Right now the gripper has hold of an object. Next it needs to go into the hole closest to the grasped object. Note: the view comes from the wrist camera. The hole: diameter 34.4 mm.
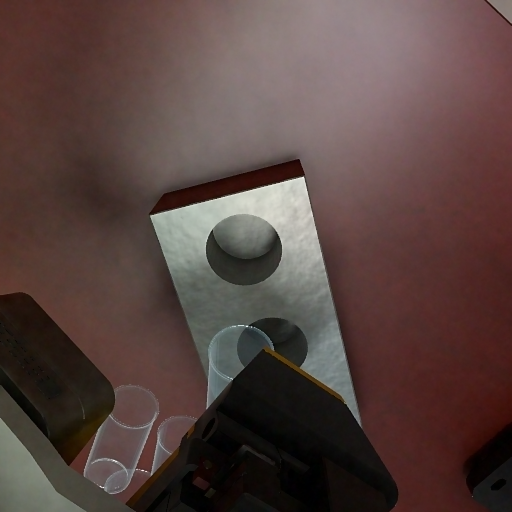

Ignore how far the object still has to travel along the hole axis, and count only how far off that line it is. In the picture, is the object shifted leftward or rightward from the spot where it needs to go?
It's shifted leftward.
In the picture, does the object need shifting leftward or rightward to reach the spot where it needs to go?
It needs shifting rightward.
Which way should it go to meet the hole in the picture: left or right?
Right
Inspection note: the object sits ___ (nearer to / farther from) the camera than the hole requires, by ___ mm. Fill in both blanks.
Farther from, 1 mm
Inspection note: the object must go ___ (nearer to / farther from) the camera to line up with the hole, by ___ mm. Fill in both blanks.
Nearer to, 1 mm
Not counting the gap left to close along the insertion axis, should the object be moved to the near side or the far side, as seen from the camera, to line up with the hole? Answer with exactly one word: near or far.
near
